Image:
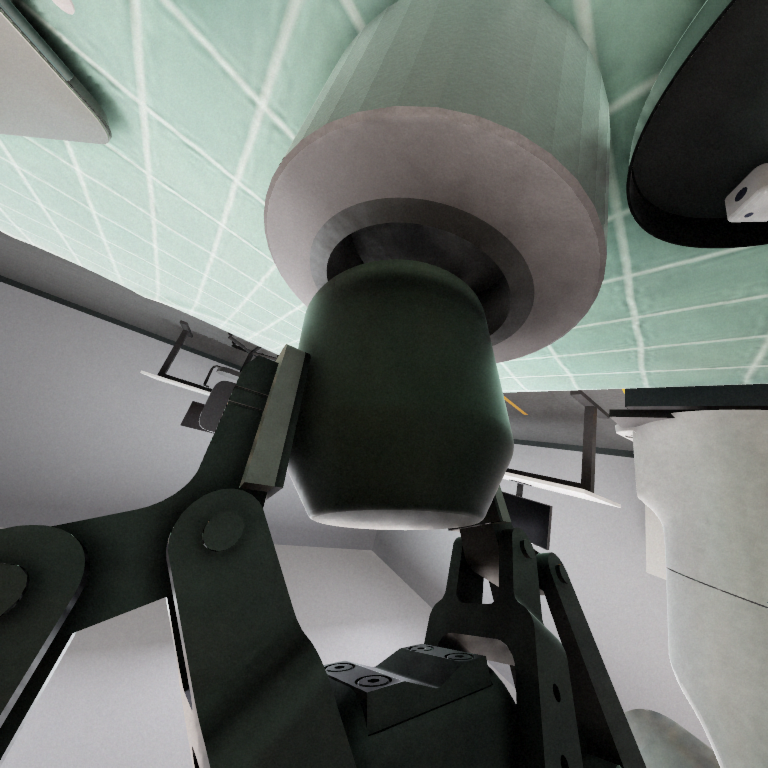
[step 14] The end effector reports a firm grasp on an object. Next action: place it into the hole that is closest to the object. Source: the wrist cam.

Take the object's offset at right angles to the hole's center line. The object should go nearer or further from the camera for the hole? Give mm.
Nearer, 5.1 mm.
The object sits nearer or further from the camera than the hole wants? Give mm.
Further, 5.1 mm.
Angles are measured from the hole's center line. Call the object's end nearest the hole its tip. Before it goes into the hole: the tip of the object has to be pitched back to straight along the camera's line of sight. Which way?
Toward the lens
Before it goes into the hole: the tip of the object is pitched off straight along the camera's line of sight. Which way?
Away from the lens
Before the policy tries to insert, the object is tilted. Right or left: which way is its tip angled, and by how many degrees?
Left, 12 degrees
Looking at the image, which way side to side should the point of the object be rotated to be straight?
Right
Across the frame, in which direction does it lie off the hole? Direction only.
left
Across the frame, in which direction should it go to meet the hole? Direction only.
right
